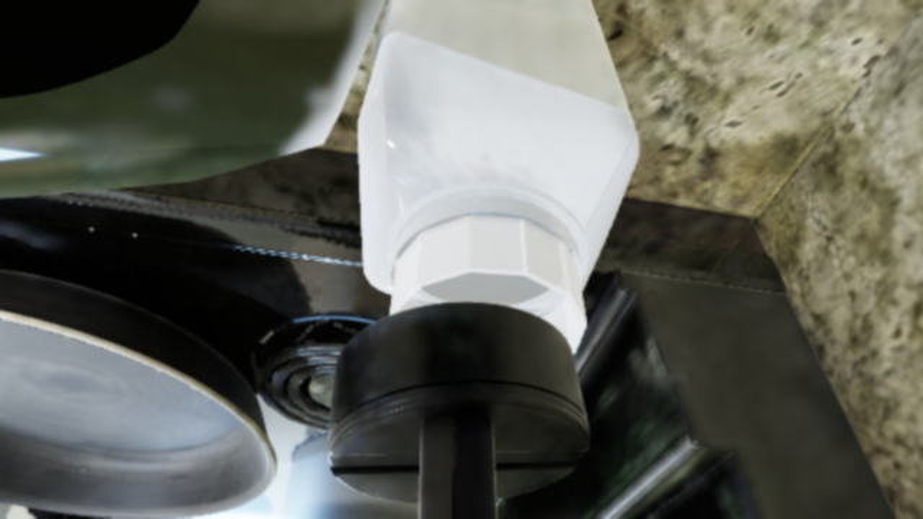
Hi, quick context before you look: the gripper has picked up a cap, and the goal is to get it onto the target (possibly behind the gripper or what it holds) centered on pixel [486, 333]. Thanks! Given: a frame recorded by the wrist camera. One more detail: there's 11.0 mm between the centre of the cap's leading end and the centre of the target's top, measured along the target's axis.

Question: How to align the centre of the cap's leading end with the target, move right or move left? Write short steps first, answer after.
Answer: Leading end at (455, 371), target at (486, 333)
Gap along the axis ≈ 11.0 mm
Pushed straight on, it lands at (456, 332)
Its miss has a component of 30.3 px left
Scale that way ≈ 4.01 px/mm
Offset = 30.3 / 4.01 = 7.6 mm
=> Right
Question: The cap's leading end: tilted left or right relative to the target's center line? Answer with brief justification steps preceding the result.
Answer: Leading end at (455, 371)
10 mm back along its center line: (457, 410)
If it were straight, that would be at (453, 410)
The difference has a component of 3.9 px right
At about 4.48 px/mm, that's 3.9 / 4.48 = 0.9 mm
Its rear end leans asin(0.9 / 10) = 5° that way, so its leading end points left
=> Left
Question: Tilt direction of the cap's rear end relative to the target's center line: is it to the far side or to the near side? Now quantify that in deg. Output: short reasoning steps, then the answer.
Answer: Leading end at (455, 371)
10 mm back along its center line: (457, 410)
If it were straight, that would be at (453, 410)
The difference has a component of 0.5 px to the far side
At about 2.15 px/mm, that's 0.5 / 2.15 = 0.2 mm
Its rear end leans asin(0.2 / 10) = 1° that way, so its leading end points to the near side
=> 1 degree to the far side
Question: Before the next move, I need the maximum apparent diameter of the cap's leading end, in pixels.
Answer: 237
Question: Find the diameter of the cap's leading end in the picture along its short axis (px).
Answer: 122
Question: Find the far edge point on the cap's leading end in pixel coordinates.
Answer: (456, 422)
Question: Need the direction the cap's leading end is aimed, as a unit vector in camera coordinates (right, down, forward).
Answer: [-0.06, -0.75, 0.66]
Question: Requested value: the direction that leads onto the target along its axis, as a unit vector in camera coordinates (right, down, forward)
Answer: [0.02, -0.73, 0.68]
